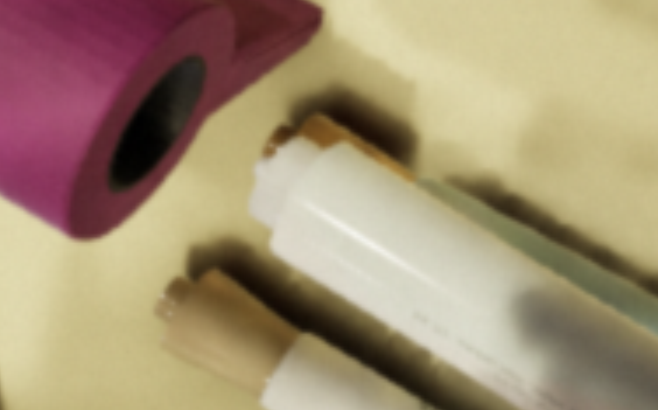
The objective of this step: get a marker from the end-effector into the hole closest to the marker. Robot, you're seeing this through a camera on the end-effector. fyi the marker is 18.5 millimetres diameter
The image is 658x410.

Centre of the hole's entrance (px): [159, 124]
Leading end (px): [256, 163]
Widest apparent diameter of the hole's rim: 147 px
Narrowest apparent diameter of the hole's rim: 47 px
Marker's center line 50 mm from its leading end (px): [559, 353]
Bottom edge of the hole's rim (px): [118, 186]
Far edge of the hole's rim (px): [178, 134]
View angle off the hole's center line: 71.8 degrees
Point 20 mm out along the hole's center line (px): [284, 197]
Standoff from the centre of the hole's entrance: 13 mm
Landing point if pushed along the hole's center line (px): [180, 118]
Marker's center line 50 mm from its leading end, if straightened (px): [561, 341]
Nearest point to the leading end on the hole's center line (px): [239, 171]
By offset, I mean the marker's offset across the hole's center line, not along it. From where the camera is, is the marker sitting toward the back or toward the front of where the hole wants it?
back
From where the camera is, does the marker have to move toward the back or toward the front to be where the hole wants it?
front
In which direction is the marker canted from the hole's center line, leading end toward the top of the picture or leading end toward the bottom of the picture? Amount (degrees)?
Up, 1.8 degrees
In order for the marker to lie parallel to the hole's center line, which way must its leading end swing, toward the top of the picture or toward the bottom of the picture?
Down
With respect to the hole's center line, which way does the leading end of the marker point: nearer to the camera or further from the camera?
Further
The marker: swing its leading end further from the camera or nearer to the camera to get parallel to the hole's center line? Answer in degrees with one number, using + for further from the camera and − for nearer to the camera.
-9.2
